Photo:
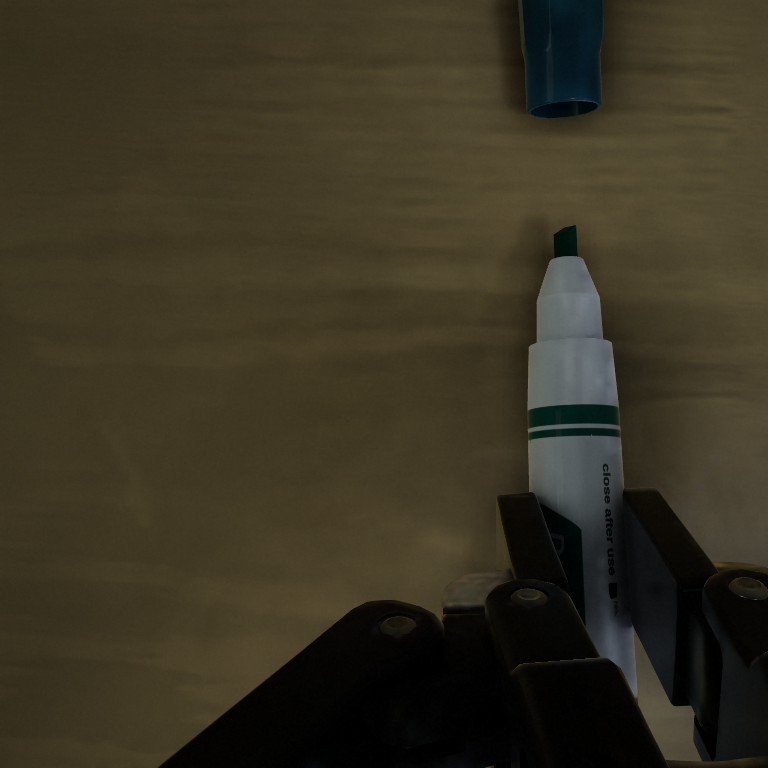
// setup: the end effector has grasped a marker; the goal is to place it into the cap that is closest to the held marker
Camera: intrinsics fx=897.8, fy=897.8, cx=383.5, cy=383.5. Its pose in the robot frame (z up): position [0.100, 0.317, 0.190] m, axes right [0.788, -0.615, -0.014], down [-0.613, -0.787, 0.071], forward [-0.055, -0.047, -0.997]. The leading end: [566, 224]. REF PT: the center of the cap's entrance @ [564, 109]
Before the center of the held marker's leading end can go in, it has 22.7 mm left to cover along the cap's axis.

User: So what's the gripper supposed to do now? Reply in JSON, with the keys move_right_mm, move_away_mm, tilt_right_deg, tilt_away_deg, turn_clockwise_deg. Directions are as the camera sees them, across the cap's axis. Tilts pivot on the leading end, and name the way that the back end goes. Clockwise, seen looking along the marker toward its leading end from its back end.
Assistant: {"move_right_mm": 0.3, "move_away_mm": 1.6, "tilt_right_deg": 0, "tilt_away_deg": 12, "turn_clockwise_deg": 0}
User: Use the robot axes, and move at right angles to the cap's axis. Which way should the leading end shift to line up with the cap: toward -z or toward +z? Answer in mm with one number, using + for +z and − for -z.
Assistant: -1.5
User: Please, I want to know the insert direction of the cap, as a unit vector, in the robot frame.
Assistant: [0.58, 0.82, -0.01]
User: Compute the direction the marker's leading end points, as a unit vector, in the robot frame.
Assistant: [0.59, 0.78, -0.22]
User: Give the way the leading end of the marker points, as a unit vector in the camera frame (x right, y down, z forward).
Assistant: [-0.01, -0.99, 0.15]
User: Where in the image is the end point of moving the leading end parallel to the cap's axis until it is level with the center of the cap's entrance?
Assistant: [562, 107]
